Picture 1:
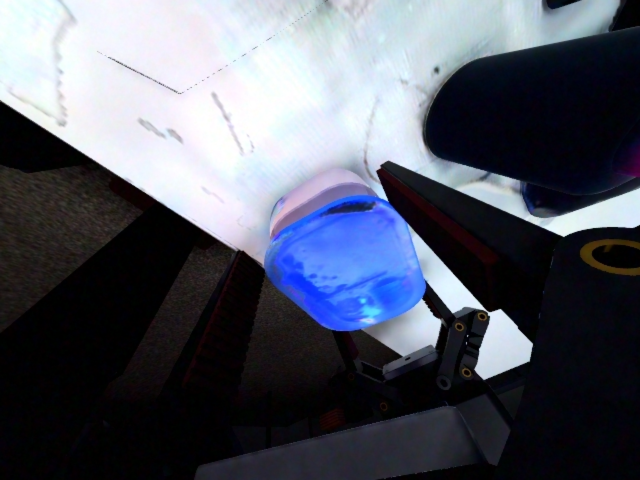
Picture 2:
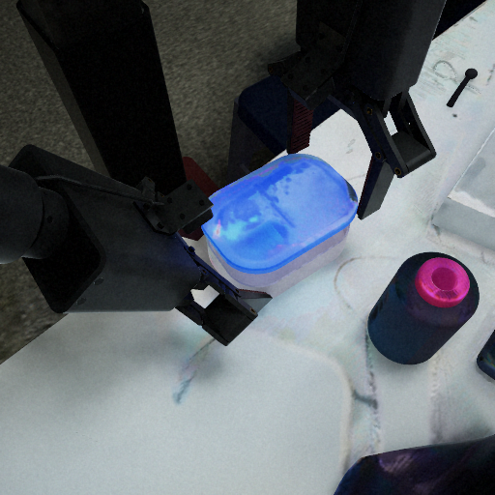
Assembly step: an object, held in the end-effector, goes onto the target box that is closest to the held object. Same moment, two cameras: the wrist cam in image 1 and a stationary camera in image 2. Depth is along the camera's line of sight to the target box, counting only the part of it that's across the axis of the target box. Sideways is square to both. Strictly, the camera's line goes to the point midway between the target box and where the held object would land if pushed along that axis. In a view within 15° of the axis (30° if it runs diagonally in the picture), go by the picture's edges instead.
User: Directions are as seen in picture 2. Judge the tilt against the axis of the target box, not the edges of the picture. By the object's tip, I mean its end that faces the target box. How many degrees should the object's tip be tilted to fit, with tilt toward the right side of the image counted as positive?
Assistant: -3°
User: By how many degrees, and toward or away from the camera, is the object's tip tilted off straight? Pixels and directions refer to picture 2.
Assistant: 5 degrees, toward the camera.
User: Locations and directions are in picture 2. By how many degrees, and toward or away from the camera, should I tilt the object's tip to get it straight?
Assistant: 5 degrees, away from the camera.
